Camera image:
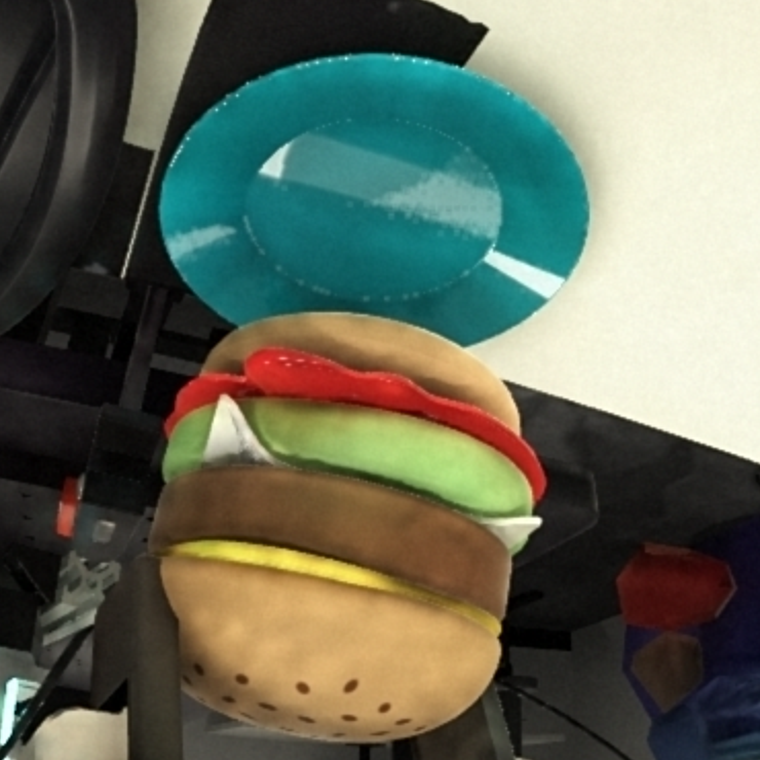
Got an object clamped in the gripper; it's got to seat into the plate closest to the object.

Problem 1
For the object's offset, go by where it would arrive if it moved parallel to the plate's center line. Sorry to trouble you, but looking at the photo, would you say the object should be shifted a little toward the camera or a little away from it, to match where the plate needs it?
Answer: toward
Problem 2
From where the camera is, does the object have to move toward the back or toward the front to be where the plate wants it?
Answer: front
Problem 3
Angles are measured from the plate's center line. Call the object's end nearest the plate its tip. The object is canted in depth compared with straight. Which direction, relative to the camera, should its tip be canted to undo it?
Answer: Away from the camera
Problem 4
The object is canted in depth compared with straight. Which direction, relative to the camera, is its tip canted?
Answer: Toward the camera
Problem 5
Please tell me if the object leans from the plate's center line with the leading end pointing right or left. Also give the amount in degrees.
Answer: right, 9°
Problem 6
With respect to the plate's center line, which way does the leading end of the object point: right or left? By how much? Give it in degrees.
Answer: right, 9°
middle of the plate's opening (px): x=375, y=239
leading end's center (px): x=363, y=388
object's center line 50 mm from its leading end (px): x=314, y=630
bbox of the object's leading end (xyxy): [224, 305, 509, 447]
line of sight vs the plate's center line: 46°
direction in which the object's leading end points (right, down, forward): [0.19, -0.92, 0.35]
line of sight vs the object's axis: 64°
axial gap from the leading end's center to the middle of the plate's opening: 39 mm
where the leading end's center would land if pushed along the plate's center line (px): x=368, y=249
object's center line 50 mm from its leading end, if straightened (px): x=355, y=631
